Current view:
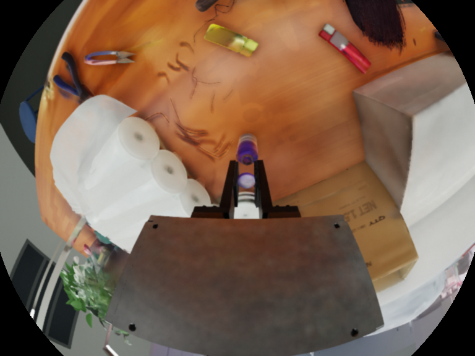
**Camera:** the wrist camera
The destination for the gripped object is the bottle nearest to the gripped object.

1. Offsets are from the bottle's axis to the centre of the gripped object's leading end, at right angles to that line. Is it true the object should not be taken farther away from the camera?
Yes
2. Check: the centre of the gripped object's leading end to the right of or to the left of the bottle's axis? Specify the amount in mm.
0 mm
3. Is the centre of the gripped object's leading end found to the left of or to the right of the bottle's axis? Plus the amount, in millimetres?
0 mm
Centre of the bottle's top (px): x=247, y=160
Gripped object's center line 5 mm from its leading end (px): x=246, y=181
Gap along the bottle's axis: 26 mm
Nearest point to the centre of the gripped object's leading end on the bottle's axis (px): x=246, y=175
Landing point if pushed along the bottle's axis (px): x=246, y=164
